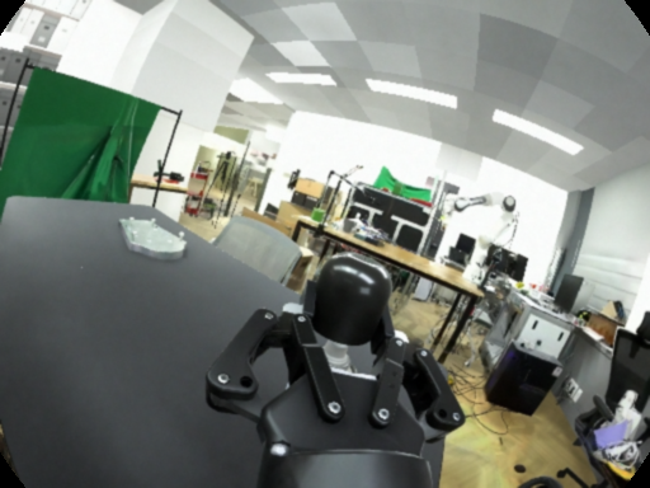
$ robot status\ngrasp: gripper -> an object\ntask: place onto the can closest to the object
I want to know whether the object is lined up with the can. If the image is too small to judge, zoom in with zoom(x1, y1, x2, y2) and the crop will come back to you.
zoom(270, 240, 400, 370)
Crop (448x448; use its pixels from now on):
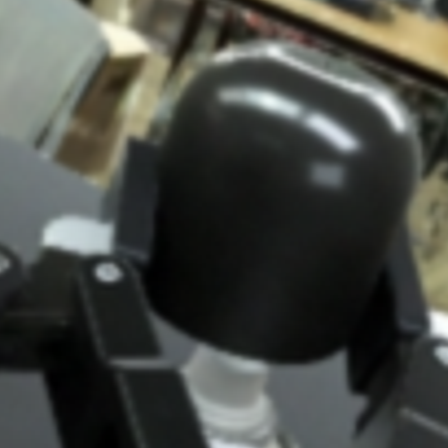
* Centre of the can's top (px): (235, 353)
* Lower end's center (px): (236, 289)
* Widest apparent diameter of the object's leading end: 244 px
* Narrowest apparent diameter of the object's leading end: 114 px
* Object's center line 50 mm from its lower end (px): (322, 79)
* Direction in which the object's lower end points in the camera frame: [-0.32, 0.92, 0.22]
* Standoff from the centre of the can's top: 17.4 mm
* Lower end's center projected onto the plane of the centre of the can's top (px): (209, 354)
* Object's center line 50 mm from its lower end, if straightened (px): (320, 76)

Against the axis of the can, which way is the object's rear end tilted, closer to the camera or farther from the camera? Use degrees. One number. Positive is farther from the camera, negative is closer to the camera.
-3

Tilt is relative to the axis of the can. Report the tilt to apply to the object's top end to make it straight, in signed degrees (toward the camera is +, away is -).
-3°

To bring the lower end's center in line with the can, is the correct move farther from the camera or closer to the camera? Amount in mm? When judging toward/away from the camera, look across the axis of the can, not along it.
Farther, 5.1 mm

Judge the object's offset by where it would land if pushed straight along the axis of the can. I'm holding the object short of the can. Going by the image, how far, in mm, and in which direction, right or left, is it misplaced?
5.3 mm, left

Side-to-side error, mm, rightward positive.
-5.3 mm
